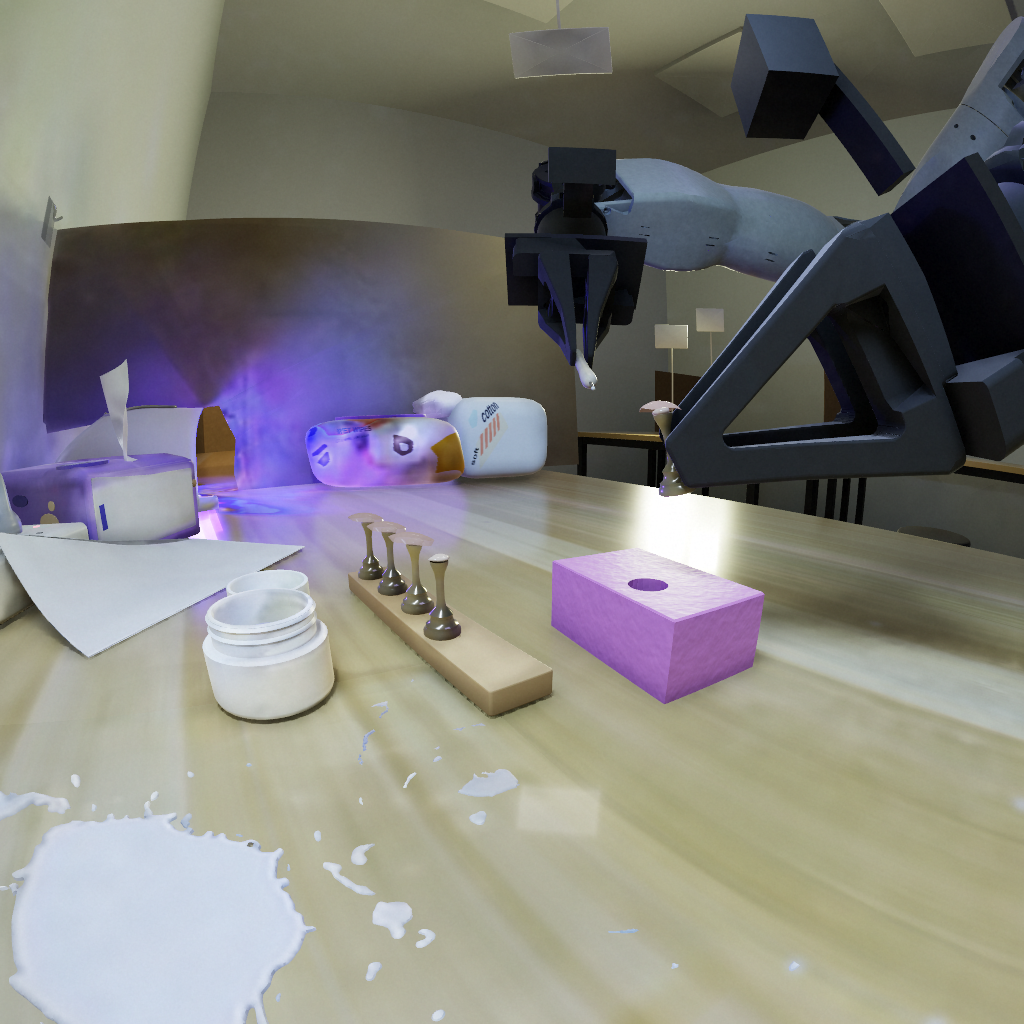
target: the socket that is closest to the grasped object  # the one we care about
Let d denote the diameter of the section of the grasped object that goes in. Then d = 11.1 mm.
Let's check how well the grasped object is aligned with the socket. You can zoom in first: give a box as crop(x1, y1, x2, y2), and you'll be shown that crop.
crop(530, 330, 830, 630)
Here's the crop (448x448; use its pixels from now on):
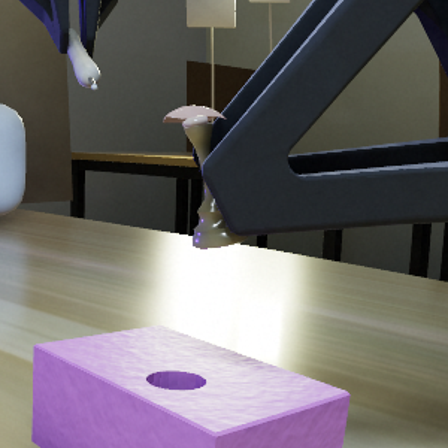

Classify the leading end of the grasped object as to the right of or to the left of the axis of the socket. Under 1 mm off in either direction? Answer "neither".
Right

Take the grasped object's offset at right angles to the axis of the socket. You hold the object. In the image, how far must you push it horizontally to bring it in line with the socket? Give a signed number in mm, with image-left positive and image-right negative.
+7.1 mm

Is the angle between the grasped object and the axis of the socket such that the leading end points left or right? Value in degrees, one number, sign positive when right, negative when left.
13

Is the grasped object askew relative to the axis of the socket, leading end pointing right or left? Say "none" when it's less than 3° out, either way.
Right

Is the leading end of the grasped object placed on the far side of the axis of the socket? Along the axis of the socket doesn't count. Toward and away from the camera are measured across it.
Yes

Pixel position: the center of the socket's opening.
x=176, y=380

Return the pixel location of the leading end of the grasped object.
x=221, y=242

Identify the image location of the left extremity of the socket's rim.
x=145, y=378

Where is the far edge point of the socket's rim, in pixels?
x=177, y=370

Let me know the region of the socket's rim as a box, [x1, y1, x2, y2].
[146, 370, 206, 390]

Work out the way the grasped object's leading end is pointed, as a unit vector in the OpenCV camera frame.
[0.23, 0.96, 0.15]

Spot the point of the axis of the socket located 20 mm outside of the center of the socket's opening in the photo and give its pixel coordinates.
x=182, y=277

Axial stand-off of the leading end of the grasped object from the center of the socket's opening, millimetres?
26.2 mm

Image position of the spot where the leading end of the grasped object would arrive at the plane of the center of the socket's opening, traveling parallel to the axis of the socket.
x=212, y=373

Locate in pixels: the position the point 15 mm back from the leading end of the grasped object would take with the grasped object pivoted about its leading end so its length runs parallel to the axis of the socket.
x=224, y=163
